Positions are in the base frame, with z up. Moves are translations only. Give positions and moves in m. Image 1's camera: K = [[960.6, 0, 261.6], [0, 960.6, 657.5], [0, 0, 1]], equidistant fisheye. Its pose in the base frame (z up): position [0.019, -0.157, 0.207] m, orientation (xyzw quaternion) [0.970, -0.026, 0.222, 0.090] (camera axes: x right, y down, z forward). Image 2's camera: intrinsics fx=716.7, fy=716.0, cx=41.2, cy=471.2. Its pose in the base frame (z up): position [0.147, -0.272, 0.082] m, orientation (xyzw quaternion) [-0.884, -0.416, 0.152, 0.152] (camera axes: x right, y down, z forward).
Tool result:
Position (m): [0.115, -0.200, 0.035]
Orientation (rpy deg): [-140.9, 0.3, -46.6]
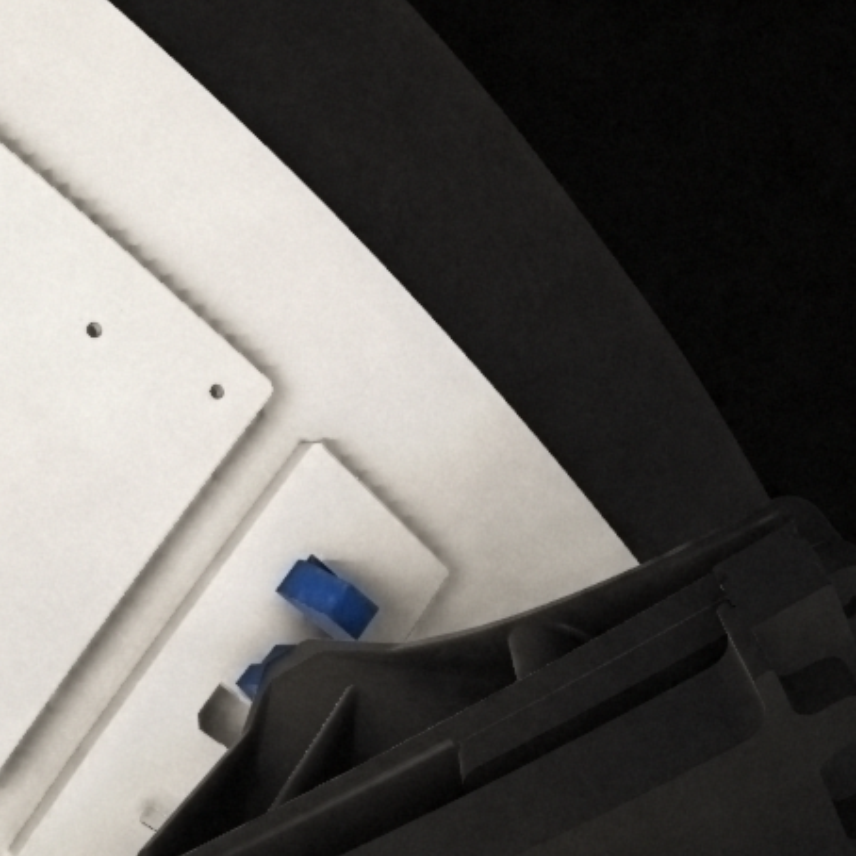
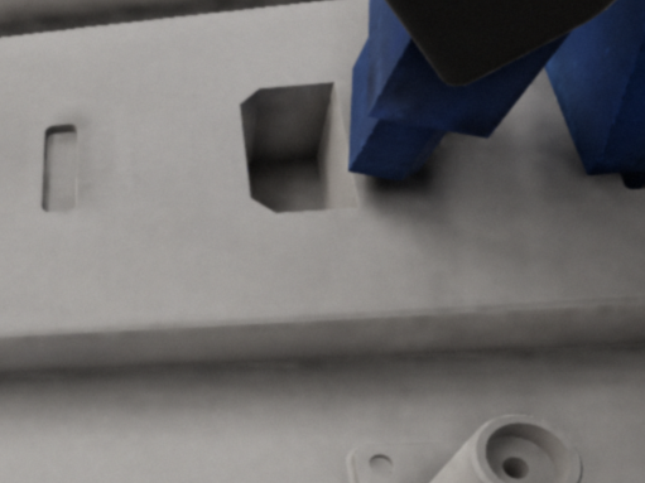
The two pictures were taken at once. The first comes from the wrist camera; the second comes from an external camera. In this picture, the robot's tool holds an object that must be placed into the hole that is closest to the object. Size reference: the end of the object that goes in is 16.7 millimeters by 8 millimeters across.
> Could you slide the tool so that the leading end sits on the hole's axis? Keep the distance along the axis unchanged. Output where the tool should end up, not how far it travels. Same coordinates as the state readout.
[0.109, -0.207, 0.035]
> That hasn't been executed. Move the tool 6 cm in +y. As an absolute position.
[0.115, -0.140, 0.035]
